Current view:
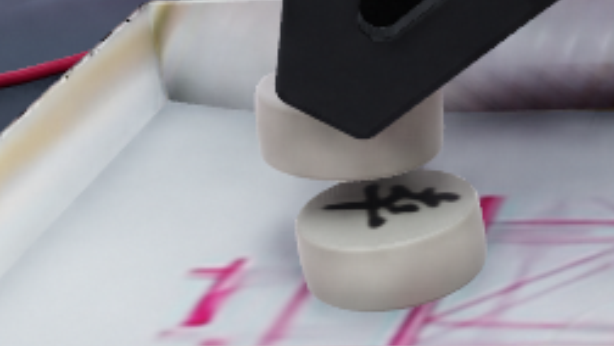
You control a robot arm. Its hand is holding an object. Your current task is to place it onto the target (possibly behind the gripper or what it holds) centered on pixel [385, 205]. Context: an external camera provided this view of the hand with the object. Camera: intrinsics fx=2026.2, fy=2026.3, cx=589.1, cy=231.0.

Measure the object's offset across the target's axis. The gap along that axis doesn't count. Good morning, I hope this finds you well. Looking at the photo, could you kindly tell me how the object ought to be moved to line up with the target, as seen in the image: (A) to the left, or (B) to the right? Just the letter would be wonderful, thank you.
B
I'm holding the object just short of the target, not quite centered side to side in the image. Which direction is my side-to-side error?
Leftward.
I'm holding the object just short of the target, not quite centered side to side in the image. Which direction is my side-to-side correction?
Rightward.
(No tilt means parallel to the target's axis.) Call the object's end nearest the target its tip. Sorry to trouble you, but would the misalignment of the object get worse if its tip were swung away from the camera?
No
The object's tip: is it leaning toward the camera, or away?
toward
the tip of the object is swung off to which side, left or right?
left
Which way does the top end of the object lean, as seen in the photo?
Right
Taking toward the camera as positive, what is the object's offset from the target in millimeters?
-8 mm
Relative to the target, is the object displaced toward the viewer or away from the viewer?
Away from the viewer
